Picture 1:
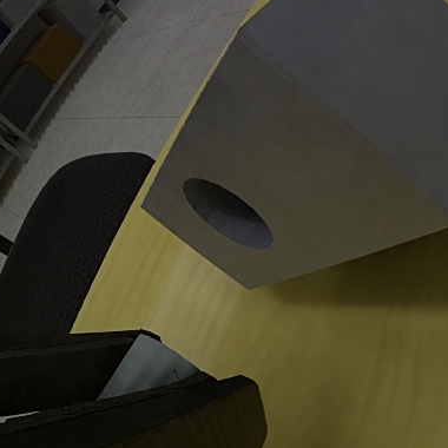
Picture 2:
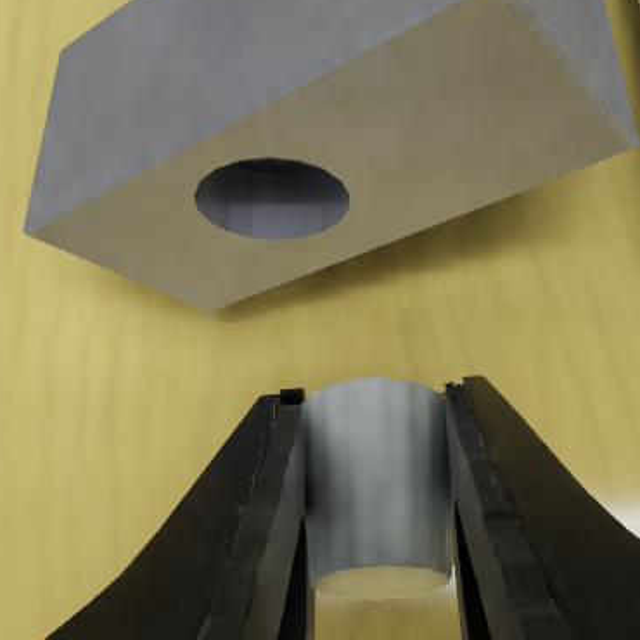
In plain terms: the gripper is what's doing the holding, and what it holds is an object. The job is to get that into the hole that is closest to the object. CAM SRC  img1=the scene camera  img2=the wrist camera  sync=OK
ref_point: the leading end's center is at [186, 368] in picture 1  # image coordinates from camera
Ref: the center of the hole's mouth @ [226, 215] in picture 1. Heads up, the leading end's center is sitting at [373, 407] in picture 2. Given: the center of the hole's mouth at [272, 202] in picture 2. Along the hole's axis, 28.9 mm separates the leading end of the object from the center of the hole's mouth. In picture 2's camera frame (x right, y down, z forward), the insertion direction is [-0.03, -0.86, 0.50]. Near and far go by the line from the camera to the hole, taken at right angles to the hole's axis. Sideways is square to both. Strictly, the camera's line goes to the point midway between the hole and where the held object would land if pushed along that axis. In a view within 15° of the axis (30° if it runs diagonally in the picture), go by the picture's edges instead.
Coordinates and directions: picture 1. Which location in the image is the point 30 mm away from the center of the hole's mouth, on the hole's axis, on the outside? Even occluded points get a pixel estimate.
[137, 346]
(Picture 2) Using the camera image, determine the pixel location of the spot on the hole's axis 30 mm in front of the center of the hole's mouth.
[265, 422]
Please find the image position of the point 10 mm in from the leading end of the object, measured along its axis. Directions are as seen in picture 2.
[376, 493]
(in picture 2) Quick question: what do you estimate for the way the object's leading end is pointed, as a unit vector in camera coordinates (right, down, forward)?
[-0.03, -0.80, 0.60]
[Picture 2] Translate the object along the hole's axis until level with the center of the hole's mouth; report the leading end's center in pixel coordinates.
[365, 196]
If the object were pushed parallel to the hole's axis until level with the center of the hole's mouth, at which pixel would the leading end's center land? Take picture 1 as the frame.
[275, 225]
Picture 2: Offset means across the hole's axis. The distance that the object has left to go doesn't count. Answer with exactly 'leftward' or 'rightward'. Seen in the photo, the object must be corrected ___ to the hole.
leftward
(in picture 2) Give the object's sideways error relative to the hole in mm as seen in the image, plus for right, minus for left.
+12 mm
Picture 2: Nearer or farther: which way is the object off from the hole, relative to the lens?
Nearer
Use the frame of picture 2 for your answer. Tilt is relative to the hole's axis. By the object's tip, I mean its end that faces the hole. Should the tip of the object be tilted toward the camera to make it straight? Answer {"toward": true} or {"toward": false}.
{"toward": true}
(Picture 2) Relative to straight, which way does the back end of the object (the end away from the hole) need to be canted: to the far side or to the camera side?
Far side
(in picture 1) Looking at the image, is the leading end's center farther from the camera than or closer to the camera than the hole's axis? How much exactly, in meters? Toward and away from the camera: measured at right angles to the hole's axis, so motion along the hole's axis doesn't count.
0.009 m closer
